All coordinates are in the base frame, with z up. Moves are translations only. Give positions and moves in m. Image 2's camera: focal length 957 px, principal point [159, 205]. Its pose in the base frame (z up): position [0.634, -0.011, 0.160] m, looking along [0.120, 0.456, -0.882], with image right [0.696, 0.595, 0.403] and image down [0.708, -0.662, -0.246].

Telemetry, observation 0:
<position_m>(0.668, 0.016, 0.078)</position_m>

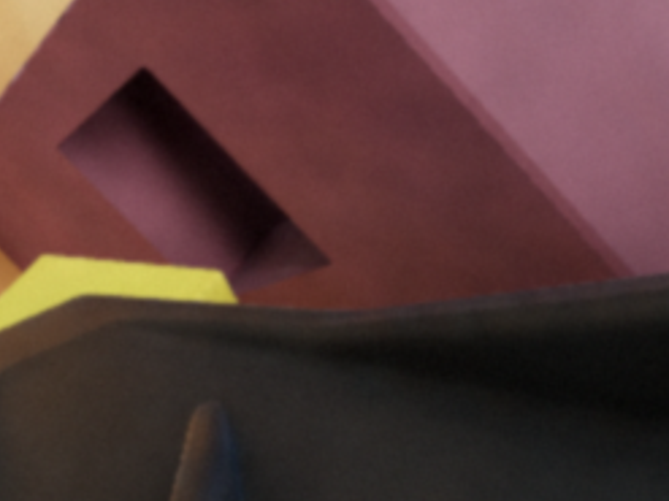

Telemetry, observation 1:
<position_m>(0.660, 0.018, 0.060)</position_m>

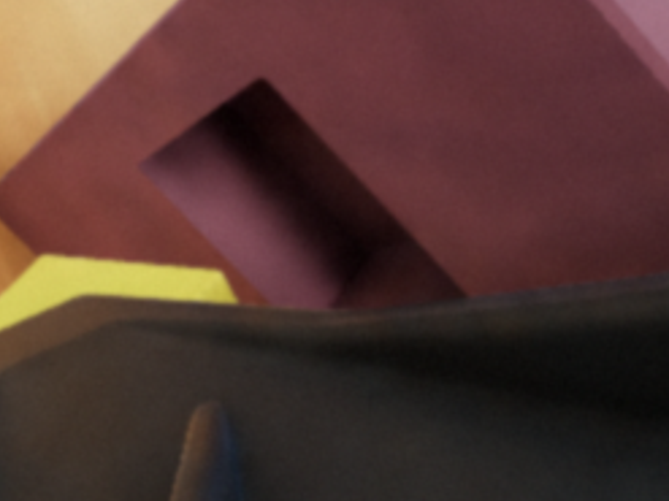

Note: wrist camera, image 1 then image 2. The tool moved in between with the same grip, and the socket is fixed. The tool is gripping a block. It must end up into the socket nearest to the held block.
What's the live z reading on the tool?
0.060
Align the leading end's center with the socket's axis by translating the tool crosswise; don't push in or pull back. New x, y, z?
(0.658, 0.018, 0.068)
